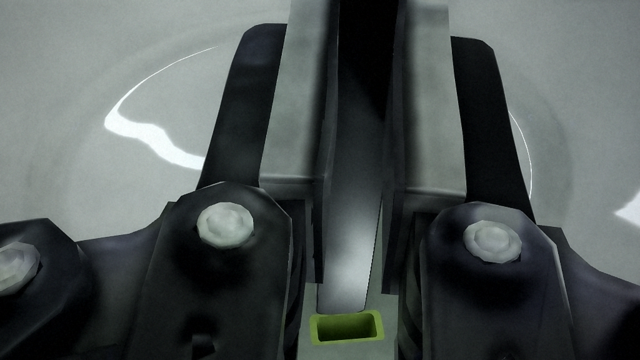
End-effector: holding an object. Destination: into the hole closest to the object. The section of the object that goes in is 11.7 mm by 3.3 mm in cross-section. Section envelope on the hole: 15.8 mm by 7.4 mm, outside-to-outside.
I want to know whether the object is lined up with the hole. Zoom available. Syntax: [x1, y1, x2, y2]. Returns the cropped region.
[230, 90, 500, 360]
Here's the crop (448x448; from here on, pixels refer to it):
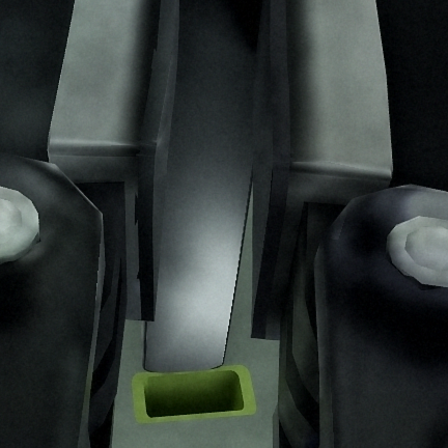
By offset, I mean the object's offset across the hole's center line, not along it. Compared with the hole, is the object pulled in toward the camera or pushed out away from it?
Pulled in
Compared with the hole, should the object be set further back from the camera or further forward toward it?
Further back
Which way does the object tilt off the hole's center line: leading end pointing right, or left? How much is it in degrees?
left, 1°
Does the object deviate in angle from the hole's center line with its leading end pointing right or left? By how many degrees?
left, 1°
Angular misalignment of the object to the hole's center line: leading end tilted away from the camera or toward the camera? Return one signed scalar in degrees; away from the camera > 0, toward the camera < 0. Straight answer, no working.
-4
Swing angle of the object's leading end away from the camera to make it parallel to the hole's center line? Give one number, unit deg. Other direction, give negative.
4
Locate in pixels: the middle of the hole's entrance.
(193, 393)
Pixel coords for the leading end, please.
(182, 362)
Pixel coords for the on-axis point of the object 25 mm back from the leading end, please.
(193, 235)
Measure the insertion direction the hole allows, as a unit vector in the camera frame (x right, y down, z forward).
[-0.01, 0.71, 0.70]
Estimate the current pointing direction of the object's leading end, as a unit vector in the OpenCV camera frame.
[-0.03, 0.76, 0.65]
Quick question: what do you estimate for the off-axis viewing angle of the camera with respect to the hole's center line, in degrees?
31°
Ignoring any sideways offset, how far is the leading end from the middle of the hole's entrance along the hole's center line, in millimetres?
23.7 mm
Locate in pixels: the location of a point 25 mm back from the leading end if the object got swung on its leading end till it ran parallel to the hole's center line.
(189, 246)
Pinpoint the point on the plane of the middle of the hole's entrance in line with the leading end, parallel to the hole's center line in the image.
(176, 446)
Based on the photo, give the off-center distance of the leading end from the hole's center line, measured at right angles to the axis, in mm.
9.7 mm
